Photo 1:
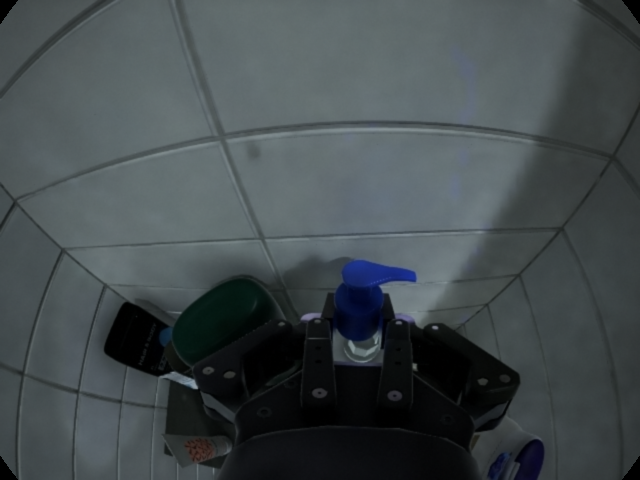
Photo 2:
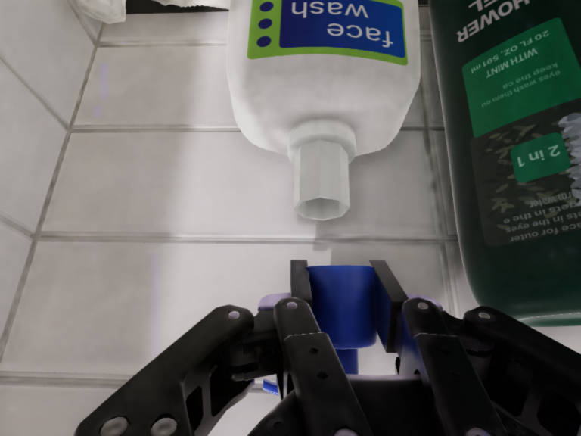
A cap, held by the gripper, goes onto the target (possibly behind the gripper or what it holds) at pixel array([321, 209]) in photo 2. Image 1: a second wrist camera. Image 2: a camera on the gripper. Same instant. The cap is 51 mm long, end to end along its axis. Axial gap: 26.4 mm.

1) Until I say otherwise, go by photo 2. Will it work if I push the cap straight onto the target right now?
No. Tilt the cap's rear end 13° to the near side, pivoting on its leading end. Move the cap 7.2 mm left and 2.8 mm to the near side. Then push it straight on.
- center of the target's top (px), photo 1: (365, 334)
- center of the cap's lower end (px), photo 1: (357, 322)
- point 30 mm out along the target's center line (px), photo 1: (369, 323)
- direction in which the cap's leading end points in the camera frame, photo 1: [0.08, 0.75, 0.66]
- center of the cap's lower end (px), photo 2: (338, 267)
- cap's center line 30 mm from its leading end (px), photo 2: (340, 341)
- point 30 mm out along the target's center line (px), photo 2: (321, 274)
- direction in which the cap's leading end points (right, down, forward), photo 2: [0.00, -0.98, 0.19]
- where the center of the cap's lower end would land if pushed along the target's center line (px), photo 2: (337, 211)
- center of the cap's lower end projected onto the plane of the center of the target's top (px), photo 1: (355, 332)
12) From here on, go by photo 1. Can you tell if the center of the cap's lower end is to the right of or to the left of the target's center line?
left
